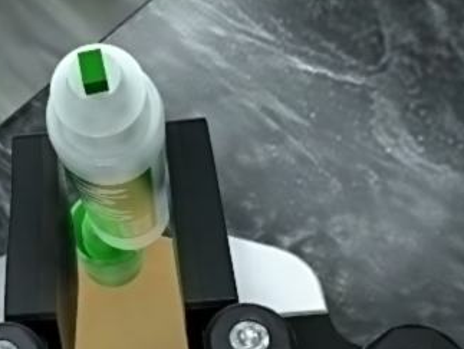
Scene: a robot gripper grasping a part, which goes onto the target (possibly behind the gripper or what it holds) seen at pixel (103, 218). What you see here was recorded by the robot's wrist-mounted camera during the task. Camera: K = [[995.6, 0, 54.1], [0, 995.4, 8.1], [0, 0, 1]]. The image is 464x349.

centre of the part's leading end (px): [128, 208]
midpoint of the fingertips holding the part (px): [117, 167]
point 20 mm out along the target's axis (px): [96, 185]
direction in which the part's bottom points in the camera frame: [0.11, 0.33, 0.94]
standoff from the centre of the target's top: 3.5 mm
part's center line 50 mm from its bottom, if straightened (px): [113, 110]
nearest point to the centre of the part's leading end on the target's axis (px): [102, 212]
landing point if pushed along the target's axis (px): [129, 213]
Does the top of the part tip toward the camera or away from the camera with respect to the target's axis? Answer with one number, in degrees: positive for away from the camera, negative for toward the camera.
-12
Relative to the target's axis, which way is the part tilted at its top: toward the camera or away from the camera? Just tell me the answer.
toward
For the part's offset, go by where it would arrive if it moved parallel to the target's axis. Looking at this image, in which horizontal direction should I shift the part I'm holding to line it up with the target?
To the left.
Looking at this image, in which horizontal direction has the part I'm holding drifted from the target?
To the right.
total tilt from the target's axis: 12°
